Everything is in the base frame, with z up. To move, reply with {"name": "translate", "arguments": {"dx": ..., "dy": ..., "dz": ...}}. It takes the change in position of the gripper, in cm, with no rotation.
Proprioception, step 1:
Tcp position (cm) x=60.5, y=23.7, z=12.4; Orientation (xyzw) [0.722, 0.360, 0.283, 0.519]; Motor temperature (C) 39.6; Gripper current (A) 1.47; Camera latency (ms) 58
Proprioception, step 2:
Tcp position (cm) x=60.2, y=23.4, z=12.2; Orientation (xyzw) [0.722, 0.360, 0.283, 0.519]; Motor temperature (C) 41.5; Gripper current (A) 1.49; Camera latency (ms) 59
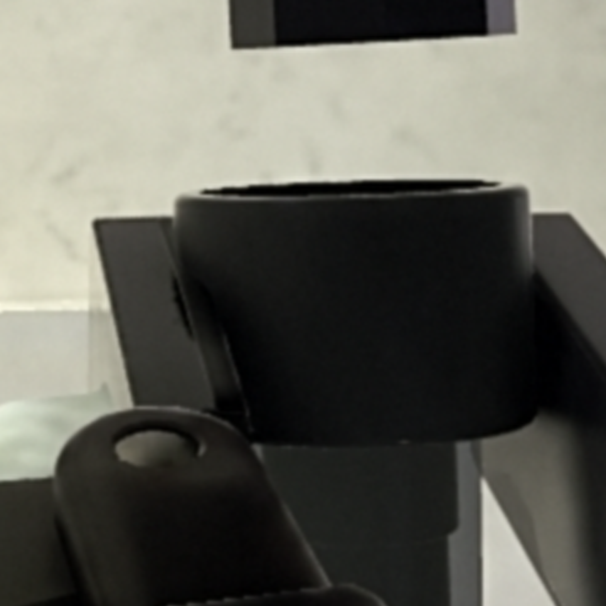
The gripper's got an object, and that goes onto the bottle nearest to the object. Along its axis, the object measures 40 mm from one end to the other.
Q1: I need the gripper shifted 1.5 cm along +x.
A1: {"name": "translate", "arguments": {"dx": 1.5, "dy": 0.0, "dz": 0.0}}
